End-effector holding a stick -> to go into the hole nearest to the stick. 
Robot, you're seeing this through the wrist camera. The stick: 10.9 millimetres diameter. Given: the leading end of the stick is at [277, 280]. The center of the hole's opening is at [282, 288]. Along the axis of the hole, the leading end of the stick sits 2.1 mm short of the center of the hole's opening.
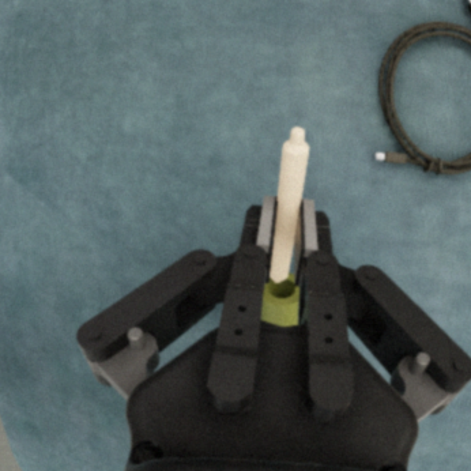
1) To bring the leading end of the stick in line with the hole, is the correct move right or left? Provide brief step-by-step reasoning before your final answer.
Leading end at [277, 280], hole at [282, 288]
Gap along the axis ≈ 2.1 mm
Pushed straight in, it lands at [277, 283]
Its miss has a component of 5.0 px left
Scale that way ≈ 1.77 px/mm
Offset = 5.0 / 1.77 = 2.8 mm
Answer: right
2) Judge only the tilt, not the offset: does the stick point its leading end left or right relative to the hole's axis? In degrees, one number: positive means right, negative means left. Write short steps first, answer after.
Leading end at [277, 280]
50 mm back along its center line: [286, 218]
If it were straight, that would be at [278, 210]
The difference has a component of 7.8 px right
At about 2.08 px/mm, that's 7.8 / 2.08 = 3.8 mm
Its tail end leans asin(3.8 / 50) = 4° that way, so its leading end points left
Answer: -4
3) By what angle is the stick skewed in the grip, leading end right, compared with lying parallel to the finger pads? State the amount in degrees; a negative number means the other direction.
0
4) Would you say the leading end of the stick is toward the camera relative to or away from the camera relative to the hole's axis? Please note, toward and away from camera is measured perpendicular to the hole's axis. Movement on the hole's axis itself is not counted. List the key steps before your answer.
Leading end at [277, 280], hole at [282, 288]
Gap along the axis ≈ 2.1 mm
Pushed straight in, it lands at [277, 283]
Its miss has a component of 4.8 px away from the camera
Scale that way ≈ 1.29 px/mm
Offset = 4.8 / 1.29 = 3.7 mm
Answer: away
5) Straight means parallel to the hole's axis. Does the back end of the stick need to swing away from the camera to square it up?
Yes
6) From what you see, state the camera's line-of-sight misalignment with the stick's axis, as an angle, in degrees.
37 degrees
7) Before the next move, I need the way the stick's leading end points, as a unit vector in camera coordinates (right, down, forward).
[-0.03, 0.80, 0.60]
